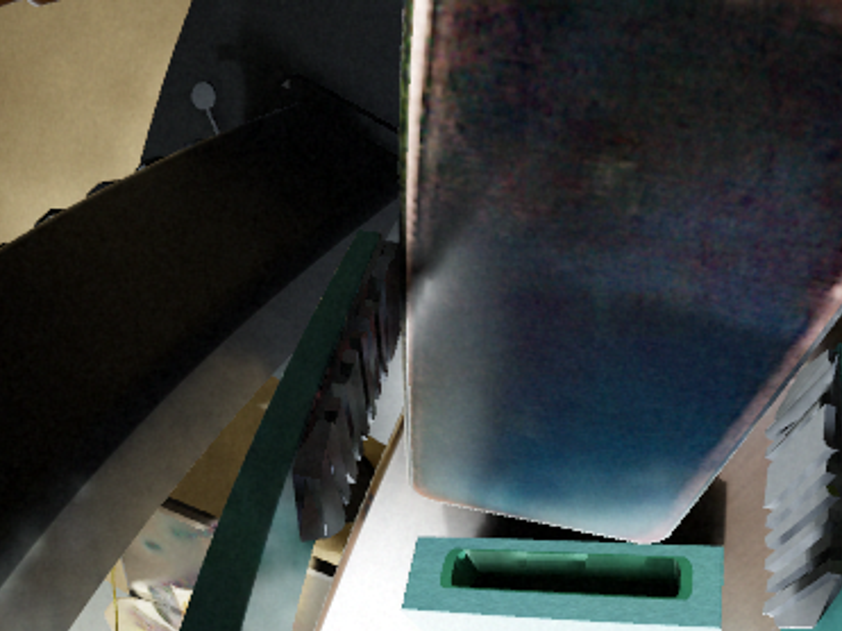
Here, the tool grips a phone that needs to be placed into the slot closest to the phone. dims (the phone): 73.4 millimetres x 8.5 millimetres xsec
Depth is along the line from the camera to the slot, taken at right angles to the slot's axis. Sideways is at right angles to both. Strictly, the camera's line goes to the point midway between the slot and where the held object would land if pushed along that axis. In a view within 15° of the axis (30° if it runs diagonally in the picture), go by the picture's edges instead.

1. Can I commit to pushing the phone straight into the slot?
Not yet. Swing the phone's tail end 17° left and 12° farther from the camera, pivoting on its leading end. Then slide it straight in.

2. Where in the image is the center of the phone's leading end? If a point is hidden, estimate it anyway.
[537, 511]

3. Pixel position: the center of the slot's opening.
[562, 573]

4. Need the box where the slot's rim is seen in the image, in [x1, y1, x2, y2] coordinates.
[449, 549, 681, 598]

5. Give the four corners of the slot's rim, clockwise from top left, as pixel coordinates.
[456, 549], [681, 558], [678, 598], [449, 586]

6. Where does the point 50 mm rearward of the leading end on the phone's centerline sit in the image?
[569, 416]

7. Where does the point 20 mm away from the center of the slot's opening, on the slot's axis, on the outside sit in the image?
[551, 546]

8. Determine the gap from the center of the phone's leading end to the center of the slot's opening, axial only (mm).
43 mm

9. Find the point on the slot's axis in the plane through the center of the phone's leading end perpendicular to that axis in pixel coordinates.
[535, 510]

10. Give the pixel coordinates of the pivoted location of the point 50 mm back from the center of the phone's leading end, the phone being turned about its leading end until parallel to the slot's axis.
[490, 402]

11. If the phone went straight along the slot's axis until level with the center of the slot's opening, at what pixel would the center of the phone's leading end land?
[564, 573]
